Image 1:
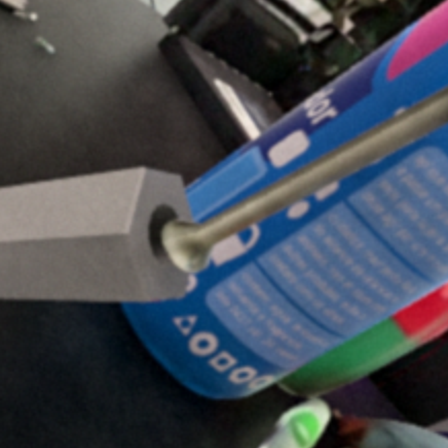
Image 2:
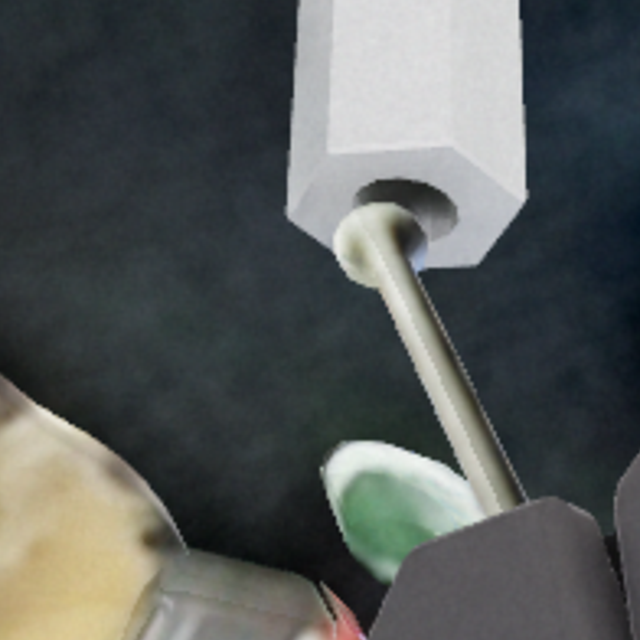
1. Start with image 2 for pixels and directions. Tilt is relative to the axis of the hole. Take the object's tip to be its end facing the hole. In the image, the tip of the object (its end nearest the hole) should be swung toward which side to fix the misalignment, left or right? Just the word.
right

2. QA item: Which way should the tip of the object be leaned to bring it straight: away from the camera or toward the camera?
The tip should be leaned 17.6° toward the camera.

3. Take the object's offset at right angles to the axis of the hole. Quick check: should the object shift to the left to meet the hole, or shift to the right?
It should shift to the right.

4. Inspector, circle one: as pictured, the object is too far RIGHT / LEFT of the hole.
Left
